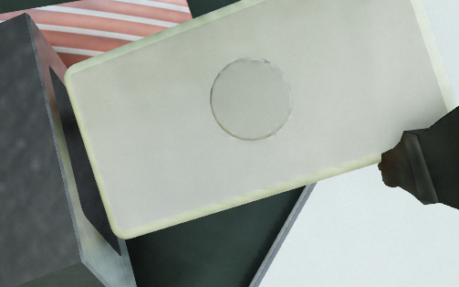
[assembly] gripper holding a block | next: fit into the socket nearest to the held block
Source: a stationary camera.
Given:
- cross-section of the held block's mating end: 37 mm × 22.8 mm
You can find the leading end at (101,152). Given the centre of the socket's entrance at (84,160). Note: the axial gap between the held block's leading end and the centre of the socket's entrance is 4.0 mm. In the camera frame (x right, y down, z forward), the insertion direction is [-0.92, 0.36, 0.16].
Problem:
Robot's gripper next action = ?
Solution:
Tilt the block's tail end 3° up in the image and 8° away from the camera, pivoting on its leading end. Roll it 29° clockwise, as seen from its tail end. Then push it straight in.

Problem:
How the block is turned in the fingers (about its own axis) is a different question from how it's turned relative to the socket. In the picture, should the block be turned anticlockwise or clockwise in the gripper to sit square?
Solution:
clockwise

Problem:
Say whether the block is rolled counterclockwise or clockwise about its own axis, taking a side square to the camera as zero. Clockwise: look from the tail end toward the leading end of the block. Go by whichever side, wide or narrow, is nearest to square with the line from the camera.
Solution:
clockwise
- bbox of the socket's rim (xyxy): [47, 62, 122, 259]
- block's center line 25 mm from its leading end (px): (212,116)
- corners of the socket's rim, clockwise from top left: (47,62), (86,114), (122,259), (82,214)
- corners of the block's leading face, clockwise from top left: (58,71), (94,72), (141,227), (110,240)
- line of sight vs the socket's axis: 78°
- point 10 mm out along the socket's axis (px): (128,143)
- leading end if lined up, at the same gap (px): (102,153)
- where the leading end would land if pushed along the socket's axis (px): (84,159)
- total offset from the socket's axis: 0.5 mm
